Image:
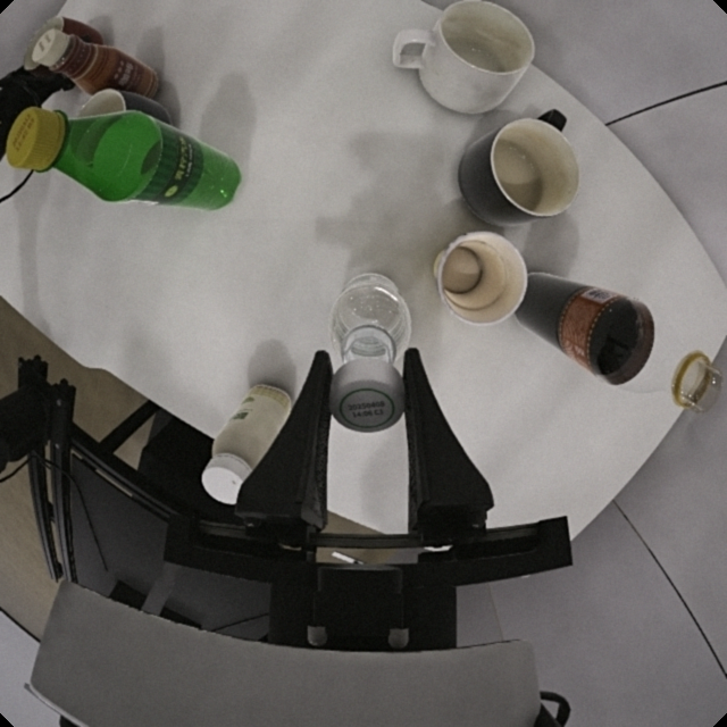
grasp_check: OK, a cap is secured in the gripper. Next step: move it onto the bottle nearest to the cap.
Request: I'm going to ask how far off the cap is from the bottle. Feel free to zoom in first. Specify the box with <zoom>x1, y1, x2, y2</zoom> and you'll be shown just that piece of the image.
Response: <zoom>280, 290, 430, 440</zoom>
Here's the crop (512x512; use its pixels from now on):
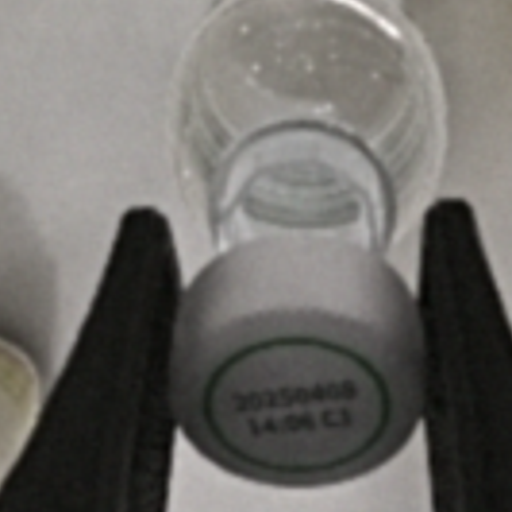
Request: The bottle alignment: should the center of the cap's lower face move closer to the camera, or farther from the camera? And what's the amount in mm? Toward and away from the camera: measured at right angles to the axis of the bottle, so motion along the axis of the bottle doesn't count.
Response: Closer, 0.2 mm
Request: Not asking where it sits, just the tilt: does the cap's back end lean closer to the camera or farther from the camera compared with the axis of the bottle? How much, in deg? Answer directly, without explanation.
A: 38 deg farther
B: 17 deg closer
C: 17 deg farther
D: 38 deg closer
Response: C
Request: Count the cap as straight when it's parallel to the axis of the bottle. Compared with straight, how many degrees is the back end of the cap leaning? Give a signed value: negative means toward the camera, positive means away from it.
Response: +17°
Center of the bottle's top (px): (300, 238)
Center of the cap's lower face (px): (298, 329)
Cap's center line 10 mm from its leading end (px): (297, 383)
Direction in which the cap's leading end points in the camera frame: [0.03, -0.60, 0.80]
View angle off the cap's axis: 41 deg
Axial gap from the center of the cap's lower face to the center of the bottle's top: 34.2 mm
